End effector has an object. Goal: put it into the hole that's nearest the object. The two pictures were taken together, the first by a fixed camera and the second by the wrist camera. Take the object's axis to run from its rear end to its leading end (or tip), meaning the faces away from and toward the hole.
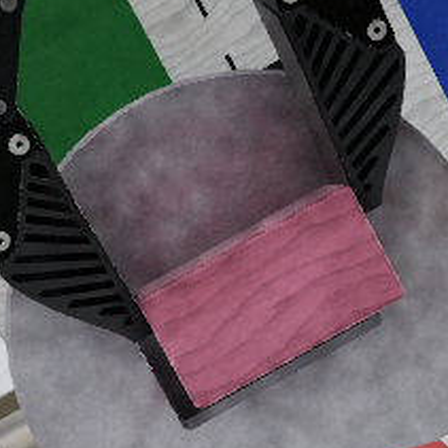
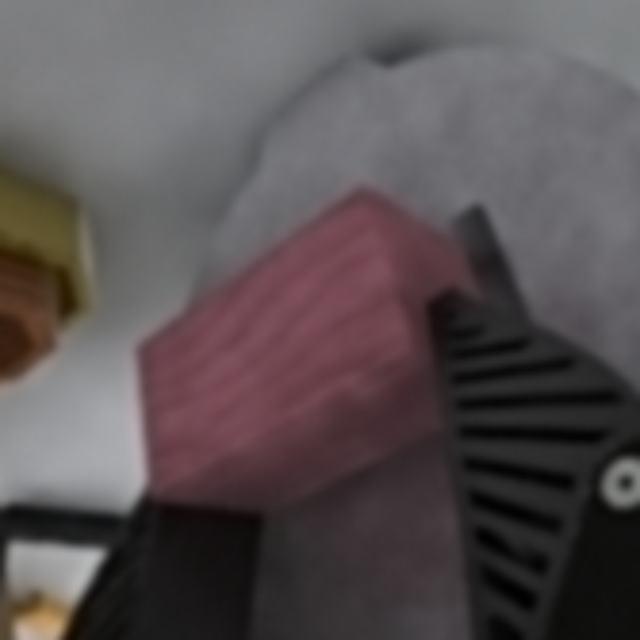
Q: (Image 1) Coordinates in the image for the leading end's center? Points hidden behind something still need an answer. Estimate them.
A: [259, 289]

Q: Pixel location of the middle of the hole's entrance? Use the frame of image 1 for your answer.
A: [256, 324]

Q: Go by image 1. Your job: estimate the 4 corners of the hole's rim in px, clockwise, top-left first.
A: [126, 326], [327, 214], [384, 322], [186, 433]

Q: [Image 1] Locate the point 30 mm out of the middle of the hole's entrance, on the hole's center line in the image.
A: [267, 334]

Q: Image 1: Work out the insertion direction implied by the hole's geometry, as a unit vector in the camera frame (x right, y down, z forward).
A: [-0.08, -0.17, 0.98]

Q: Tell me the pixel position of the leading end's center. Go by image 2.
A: [362, 383]

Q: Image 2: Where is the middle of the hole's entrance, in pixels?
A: [381, 341]

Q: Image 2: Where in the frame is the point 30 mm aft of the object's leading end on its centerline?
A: [263, 350]

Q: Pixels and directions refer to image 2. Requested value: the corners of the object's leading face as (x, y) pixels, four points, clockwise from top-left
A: [245, 377], [462, 242], [519, 392], [269, 515]

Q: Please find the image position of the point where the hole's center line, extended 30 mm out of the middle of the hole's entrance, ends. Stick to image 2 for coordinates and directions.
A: [289, 301]

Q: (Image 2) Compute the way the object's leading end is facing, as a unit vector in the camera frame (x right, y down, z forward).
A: [0.63, 0.29, 0.72]

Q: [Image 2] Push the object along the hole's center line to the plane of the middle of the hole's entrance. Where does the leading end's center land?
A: [371, 387]

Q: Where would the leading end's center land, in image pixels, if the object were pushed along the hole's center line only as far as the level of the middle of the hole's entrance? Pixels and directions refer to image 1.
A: [258, 289]

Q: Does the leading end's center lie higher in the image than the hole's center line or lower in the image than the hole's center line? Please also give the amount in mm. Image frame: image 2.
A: Lower, 9.9 mm

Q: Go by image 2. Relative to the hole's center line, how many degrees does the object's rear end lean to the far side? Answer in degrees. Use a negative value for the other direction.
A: 0

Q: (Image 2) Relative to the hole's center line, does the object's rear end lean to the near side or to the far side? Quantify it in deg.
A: 0°
